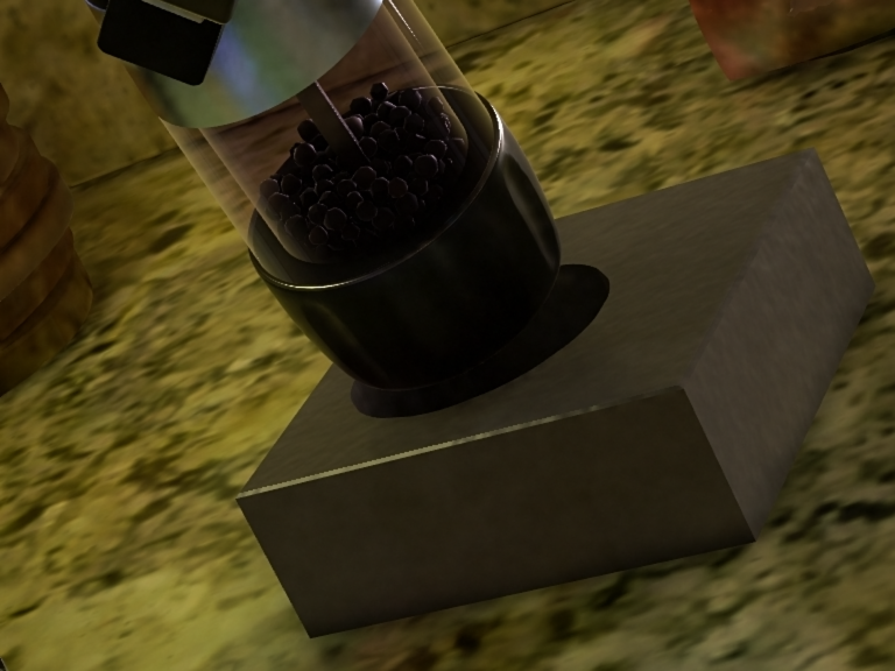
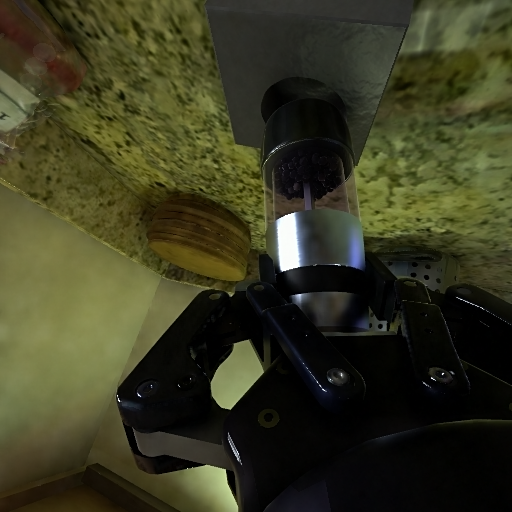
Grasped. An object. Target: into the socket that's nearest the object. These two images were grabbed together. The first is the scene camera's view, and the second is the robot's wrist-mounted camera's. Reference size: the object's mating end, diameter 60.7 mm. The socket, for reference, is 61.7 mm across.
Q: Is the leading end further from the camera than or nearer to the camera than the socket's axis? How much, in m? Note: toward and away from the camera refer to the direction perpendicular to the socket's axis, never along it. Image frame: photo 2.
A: nearer, 0.0007 m
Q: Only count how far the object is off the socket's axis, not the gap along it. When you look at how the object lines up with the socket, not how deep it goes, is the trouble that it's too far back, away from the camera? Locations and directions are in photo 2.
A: No
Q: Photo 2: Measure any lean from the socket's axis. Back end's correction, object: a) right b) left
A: b
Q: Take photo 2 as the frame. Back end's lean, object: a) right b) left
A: a
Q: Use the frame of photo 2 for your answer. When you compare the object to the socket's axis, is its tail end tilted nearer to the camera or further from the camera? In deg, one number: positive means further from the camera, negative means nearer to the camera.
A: -5
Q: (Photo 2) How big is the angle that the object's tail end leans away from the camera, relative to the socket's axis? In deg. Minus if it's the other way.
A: -5
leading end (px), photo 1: (451, 300)
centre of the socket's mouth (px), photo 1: (479, 339)
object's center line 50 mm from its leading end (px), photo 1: (338, 136)
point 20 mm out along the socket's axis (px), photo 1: (440, 261)
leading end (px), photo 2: (303, 130)
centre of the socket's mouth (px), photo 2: (302, 116)
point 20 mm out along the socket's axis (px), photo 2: (295, 138)
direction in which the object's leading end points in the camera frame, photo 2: [0.00, -0.92, 0.38]
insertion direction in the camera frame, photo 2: [0.28, -0.91, 0.31]
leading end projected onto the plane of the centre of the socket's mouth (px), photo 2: (307, 117)
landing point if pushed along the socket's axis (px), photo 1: (474, 347)
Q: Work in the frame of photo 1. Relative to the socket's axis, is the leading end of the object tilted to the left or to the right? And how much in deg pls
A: right, 7°
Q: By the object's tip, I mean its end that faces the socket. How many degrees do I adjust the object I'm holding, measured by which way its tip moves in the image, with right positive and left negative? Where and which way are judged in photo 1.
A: -7°
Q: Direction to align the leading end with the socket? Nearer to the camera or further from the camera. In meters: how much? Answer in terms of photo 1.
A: further, 0.0031 m
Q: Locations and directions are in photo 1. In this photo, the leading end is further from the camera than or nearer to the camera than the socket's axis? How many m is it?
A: nearer, 0.0031 m
